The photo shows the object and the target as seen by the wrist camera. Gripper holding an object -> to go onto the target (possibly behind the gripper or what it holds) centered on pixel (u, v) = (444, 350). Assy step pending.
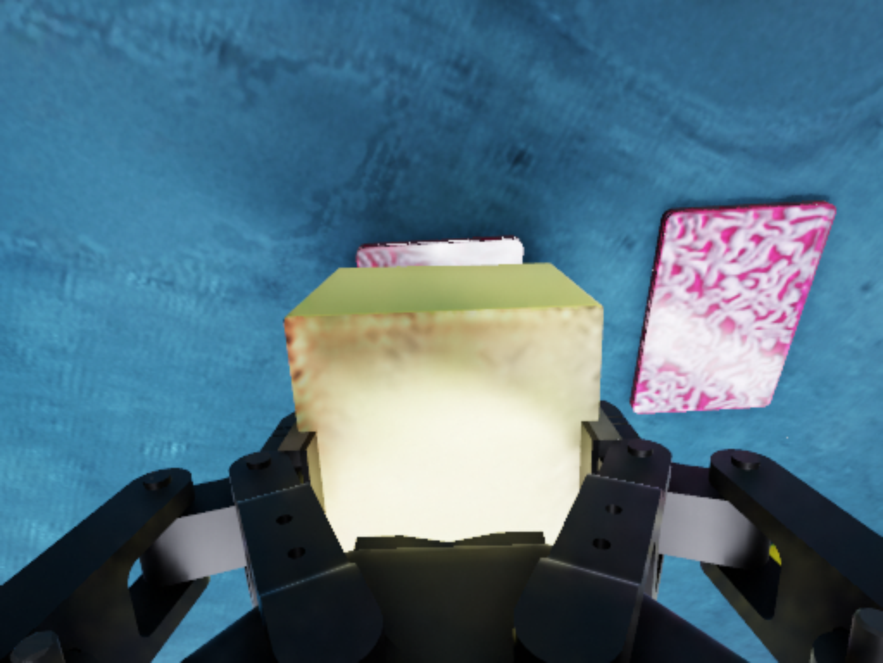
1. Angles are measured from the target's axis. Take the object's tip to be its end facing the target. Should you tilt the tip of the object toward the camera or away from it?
toward
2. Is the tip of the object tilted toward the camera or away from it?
away
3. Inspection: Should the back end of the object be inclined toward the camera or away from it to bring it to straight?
The back end should be inclined 15° away from the camera.
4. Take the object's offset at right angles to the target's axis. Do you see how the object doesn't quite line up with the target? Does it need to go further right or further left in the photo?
It needs to go further left.
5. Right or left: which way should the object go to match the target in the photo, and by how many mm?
Left, 1.1 mm
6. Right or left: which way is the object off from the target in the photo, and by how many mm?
Right, 1.1 mm
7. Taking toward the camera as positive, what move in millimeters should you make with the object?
-3.8 mm
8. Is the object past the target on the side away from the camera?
No
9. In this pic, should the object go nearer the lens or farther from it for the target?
Farther
